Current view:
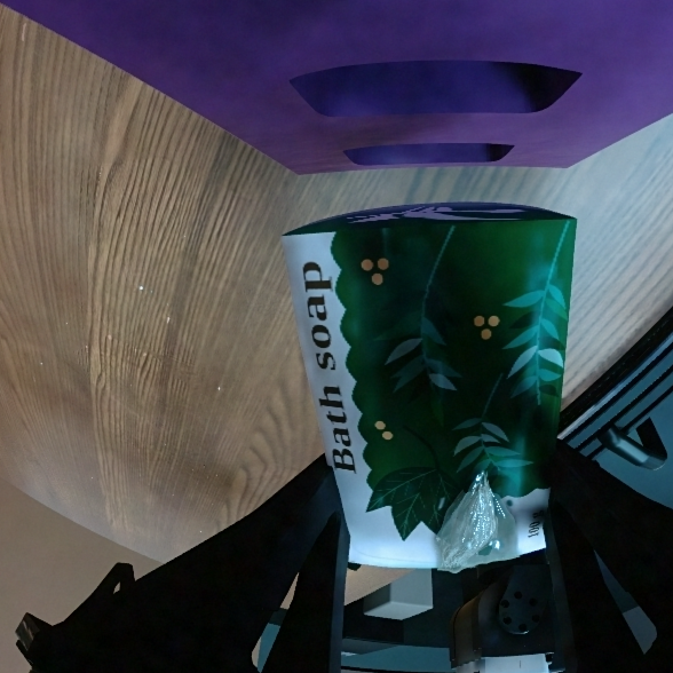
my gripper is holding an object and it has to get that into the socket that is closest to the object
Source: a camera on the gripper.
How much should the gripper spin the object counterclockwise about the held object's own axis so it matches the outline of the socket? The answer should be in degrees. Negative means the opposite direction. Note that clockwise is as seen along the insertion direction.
-1.1

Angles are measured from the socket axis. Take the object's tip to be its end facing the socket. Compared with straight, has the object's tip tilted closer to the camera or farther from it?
Closer to the camera.

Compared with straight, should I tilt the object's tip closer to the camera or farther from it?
Farther from the camera.

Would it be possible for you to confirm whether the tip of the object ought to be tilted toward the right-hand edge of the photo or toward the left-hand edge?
It ought to be tilted toward the right-hand edge.

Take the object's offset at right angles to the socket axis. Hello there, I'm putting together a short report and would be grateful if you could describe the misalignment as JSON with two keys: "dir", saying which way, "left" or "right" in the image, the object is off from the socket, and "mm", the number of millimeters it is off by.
{"dir": "left", "mm": 2.9}

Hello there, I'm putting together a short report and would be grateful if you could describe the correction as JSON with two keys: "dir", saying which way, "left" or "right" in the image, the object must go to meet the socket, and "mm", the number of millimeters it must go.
{"dir": "right", "mm": 2.9}

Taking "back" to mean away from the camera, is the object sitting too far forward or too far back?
too far forward

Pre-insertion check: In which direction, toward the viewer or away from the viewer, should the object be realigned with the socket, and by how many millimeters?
Away from the viewer, 6.3 mm

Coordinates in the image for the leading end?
[424, 203]

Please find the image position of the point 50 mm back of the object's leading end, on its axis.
[438, 427]

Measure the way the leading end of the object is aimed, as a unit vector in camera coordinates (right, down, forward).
[-0.07, -0.95, -0.30]

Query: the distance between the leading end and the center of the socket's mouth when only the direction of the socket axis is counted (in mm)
25.8 mm

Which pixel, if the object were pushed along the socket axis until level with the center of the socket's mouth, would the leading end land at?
[419, 80]

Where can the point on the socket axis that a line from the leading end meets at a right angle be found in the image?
[439, 206]

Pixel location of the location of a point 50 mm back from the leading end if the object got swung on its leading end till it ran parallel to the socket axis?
[432, 446]

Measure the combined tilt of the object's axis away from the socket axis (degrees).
9.7°
